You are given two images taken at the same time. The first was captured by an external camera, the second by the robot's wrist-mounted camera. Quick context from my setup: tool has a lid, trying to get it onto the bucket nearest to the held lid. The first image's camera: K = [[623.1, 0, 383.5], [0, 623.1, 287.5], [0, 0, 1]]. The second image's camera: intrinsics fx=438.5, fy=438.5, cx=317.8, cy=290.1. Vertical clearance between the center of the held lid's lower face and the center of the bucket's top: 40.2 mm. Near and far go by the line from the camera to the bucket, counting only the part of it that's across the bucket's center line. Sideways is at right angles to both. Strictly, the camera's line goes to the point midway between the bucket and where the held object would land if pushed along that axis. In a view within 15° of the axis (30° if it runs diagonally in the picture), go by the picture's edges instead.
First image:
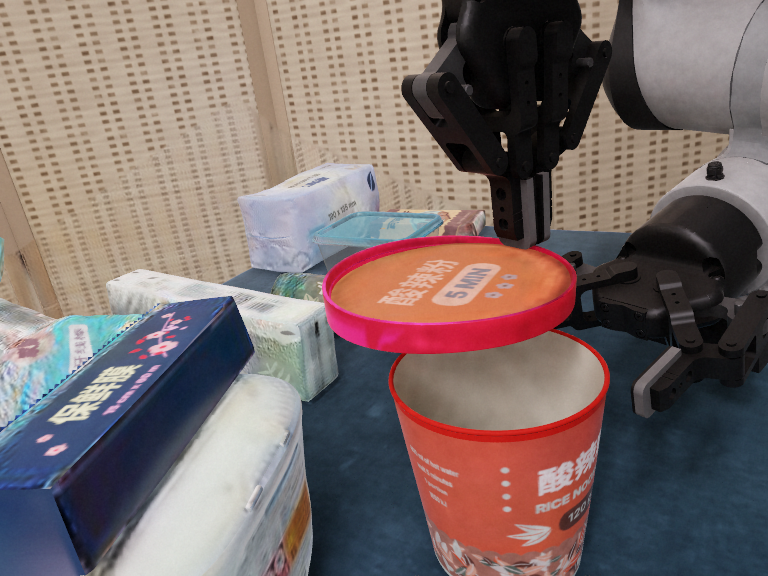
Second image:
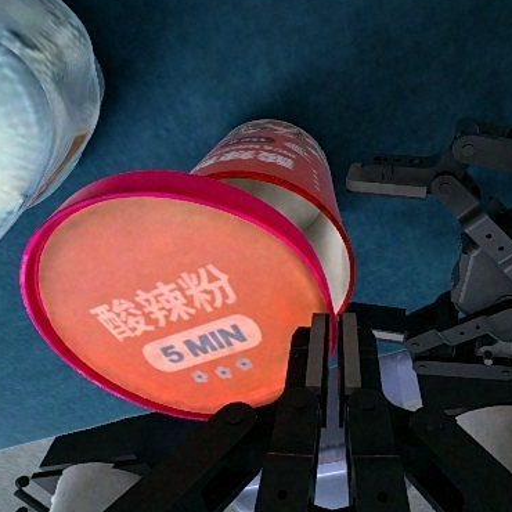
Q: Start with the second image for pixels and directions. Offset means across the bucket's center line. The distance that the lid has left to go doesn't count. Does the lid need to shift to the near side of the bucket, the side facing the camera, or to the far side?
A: far

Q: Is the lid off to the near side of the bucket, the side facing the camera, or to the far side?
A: near
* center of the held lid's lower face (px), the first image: (447, 299)
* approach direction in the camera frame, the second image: [0.02, -0.63, 0.78]
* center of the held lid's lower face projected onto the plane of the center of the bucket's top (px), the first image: (453, 371)
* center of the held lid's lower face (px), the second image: (192, 308)
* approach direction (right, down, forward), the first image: [0.12, 0.92, 0.37]

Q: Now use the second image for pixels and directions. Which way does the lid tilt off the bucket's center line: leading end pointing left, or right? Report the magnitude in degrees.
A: 0 degrees
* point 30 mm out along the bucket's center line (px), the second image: (237, 317)

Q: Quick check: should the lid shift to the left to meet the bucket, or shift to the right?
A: It should shift to the right.

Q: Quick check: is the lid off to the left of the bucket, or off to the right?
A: It's off to the left.
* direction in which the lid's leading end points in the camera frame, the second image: [0.02, -0.62, 0.79]
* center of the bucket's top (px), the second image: (246, 277)
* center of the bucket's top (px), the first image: (494, 368)

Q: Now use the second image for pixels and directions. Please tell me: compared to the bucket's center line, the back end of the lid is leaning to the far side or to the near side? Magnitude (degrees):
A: near side, 1 degree
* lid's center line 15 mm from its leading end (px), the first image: (444, 271)
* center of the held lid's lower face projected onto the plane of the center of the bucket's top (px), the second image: (212, 254)
